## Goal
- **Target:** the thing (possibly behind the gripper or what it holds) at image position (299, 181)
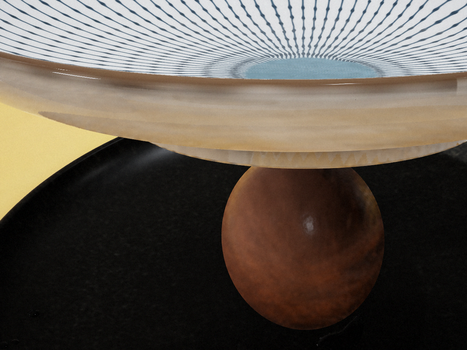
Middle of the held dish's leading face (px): x=304, y=112
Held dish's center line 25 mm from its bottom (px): x=306, y=10
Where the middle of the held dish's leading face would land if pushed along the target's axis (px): x=307, y=180
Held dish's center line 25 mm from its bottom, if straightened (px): x=300, y=21

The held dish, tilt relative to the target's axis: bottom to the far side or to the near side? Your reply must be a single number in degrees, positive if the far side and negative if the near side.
-16

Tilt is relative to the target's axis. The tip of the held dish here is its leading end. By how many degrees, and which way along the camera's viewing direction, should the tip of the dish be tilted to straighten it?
16° away from the camera
